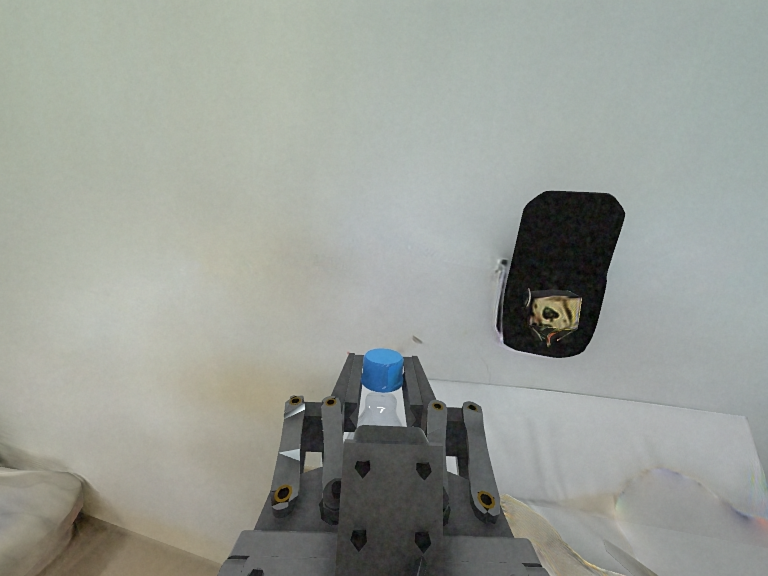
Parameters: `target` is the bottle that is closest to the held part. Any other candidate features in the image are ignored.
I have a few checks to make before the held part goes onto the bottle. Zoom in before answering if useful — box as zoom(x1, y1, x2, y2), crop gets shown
zoom(340, 330, 450, 440)
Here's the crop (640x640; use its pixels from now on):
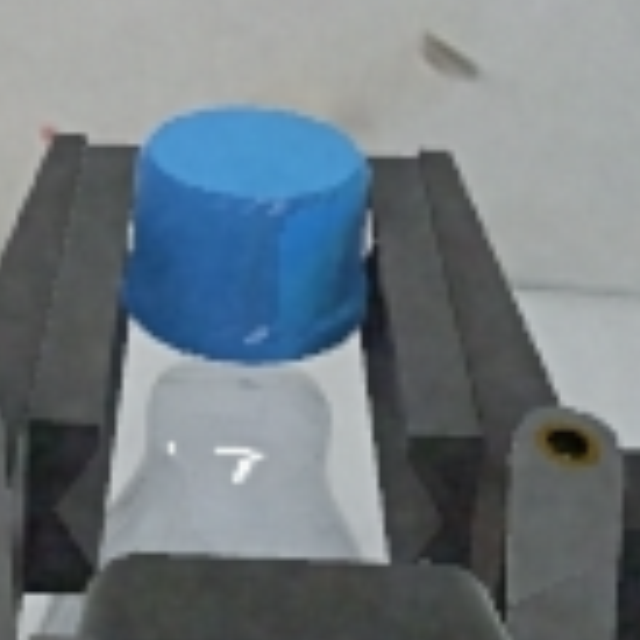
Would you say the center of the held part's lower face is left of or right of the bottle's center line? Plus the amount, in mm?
left, 0.4 mm
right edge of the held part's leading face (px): [366, 304]
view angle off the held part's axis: 61°
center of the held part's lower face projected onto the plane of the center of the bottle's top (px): [235, 424]
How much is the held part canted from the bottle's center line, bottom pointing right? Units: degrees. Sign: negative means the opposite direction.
1
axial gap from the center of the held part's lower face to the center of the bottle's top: 20.9 mm
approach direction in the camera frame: [-0.07, 0.96, 0.26]
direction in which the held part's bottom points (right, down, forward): [-0.06, 0.99, 0.15]
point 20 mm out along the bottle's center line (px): [249, 287]
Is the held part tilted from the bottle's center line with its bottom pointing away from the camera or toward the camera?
toward
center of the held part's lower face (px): [245, 295]
